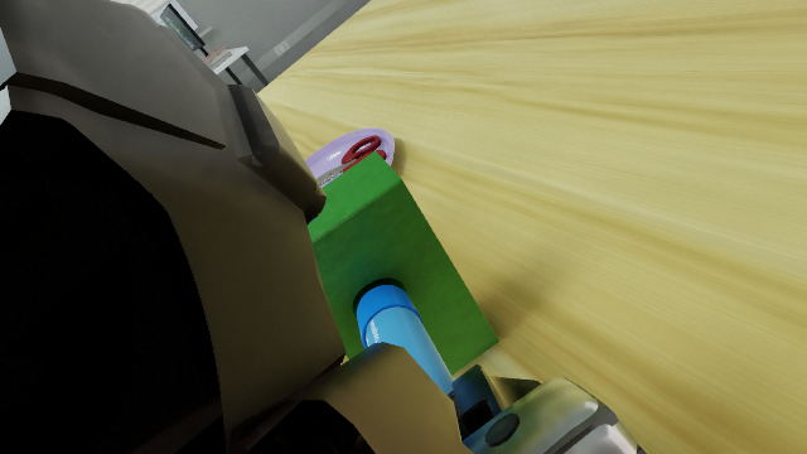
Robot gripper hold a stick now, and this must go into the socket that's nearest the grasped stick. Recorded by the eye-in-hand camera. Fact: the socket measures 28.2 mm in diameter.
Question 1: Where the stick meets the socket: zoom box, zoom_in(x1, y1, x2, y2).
zoom_in(300, 260, 440, 400)
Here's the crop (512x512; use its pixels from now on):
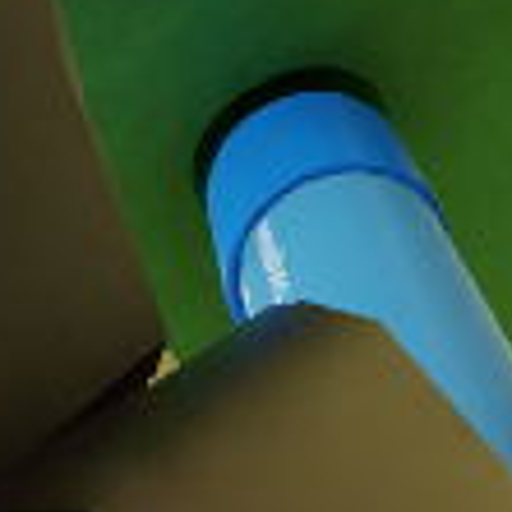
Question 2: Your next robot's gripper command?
Swing the stick's rear end 18 degrees farther from the camera, pivoting on its leading end. Shift the stick 0.7 mm farther from the camera. Then slide it straight in.
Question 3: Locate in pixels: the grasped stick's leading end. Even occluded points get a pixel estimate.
x=306, y=183
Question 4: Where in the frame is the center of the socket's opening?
x=292, y=149
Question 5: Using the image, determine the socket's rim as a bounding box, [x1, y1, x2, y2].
[191, 66, 388, 226]
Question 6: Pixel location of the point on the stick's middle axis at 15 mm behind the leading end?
x=330, y=242
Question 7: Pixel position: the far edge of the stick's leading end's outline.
x=343, y=262
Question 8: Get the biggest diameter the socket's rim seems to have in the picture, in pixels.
211
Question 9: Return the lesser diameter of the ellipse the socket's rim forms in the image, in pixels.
142
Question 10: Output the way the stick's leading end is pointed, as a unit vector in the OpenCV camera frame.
[-0.24, -0.25, 0.94]
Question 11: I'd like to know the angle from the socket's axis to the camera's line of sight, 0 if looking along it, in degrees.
47
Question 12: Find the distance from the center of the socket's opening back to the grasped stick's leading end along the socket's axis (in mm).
7.3
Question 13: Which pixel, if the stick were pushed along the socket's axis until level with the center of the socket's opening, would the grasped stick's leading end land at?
x=289, y=146
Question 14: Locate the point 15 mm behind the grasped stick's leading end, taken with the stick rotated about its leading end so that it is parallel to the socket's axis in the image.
x=347, y=267
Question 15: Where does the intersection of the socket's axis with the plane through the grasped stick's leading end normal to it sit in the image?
x=309, y=186
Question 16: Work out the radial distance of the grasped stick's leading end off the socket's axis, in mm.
0.7
